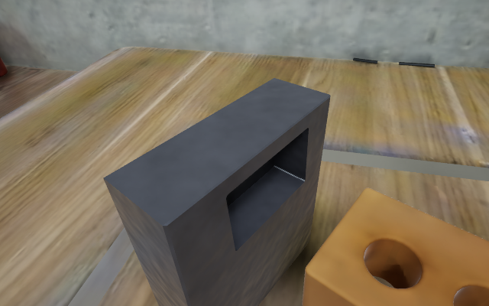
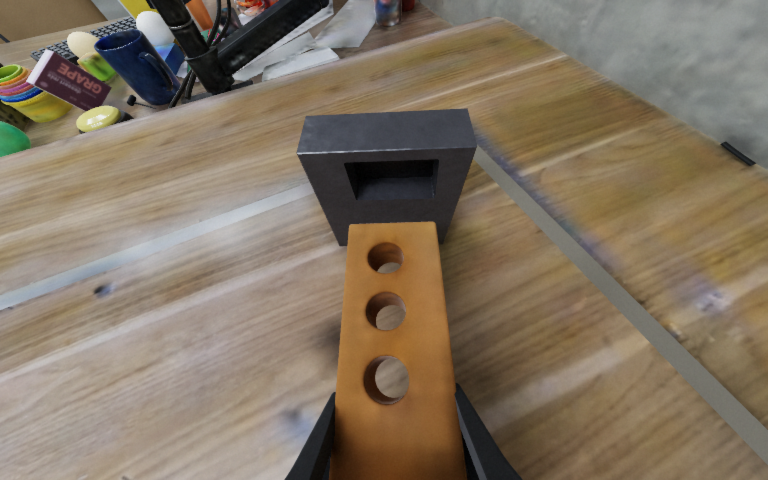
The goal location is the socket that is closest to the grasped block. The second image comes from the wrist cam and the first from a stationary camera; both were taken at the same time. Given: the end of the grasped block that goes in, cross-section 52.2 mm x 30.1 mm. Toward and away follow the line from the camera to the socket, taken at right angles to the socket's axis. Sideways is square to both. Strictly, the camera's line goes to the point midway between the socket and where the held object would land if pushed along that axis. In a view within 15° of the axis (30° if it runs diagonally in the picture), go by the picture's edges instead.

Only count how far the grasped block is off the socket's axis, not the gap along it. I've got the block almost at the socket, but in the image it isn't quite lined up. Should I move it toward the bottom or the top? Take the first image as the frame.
top

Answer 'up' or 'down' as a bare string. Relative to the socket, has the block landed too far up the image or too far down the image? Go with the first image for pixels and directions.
down

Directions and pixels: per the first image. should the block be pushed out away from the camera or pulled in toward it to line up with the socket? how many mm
pulled in toward the camera, 10.6 mm

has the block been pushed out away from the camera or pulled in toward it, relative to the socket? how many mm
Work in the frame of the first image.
pushed out away from the camera, 10.6 mm

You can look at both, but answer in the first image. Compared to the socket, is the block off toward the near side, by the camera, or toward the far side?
Toward the far side, 10.6 mm.
